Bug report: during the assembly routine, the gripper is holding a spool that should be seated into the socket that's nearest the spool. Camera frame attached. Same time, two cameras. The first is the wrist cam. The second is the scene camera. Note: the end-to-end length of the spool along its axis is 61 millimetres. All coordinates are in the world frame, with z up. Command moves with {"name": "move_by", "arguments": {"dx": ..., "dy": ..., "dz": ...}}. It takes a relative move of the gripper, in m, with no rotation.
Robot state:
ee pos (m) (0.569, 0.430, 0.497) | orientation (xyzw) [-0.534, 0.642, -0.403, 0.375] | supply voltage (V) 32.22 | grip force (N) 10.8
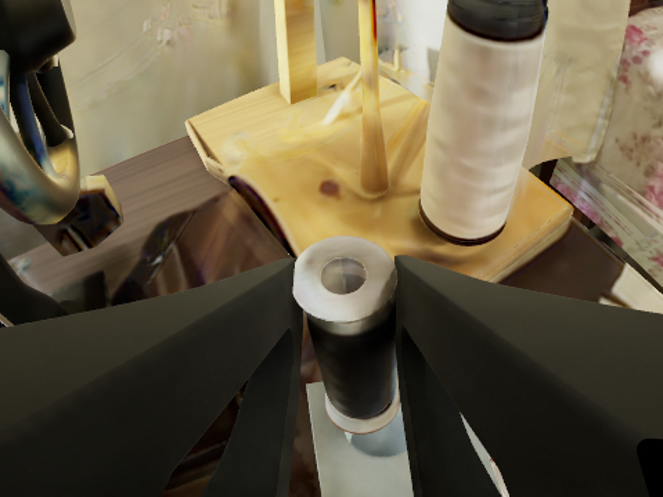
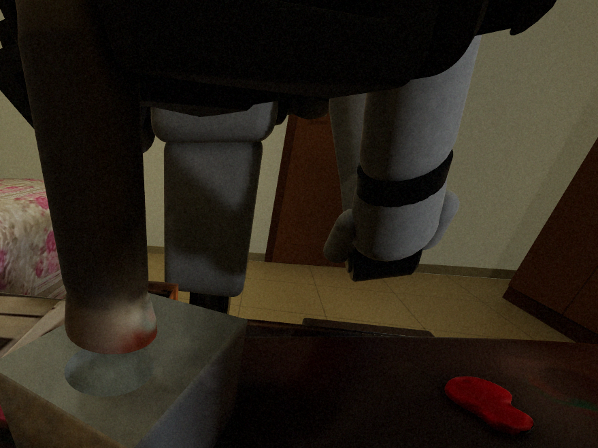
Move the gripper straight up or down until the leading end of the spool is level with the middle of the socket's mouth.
{"name": "move_by", "arguments": {"dx": 0.000, "dy": 0.000, "dz": -0.014}}

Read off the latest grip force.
10.8 N
